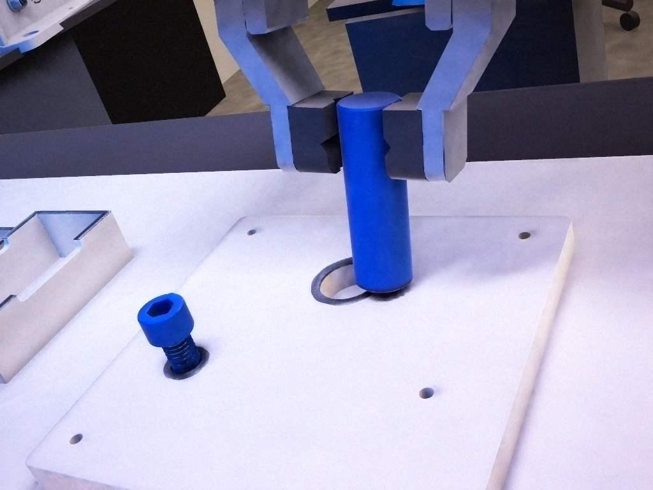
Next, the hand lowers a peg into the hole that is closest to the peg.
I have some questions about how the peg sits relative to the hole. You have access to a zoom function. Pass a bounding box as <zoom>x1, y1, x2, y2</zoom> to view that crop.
<zoom>190, 50, 530, 390</zoom>
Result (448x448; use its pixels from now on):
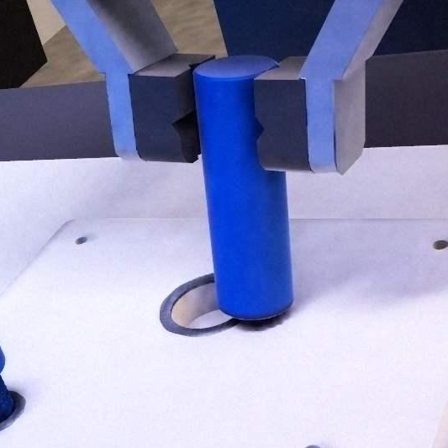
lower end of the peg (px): (255, 302)
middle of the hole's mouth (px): (209, 303)
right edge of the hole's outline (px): (248, 291)
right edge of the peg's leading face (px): (293, 296)
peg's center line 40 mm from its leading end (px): (239, 114)
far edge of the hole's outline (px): (203, 282)
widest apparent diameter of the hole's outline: 81 px
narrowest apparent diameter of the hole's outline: 45 px
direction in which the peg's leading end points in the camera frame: [0.11, 0.90, 0.43]
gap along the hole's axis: 1.9 mm
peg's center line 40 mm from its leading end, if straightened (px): (205, 128)
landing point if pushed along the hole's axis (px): (257, 309)
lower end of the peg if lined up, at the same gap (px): (207, 296)

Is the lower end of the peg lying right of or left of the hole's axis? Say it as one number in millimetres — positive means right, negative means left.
9.3

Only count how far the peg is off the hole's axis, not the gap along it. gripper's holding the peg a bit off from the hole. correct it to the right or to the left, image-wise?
to the left

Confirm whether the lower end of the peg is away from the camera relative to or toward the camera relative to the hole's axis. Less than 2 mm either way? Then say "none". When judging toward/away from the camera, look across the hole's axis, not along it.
toward

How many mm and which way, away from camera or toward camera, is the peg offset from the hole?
7.3 mm toward the camera.

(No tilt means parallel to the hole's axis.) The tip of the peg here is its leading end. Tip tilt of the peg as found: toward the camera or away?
As found, the tip is tilted 5° toward the camera.

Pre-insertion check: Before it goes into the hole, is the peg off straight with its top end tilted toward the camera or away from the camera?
Its top end is tilted 5° away from the camera.
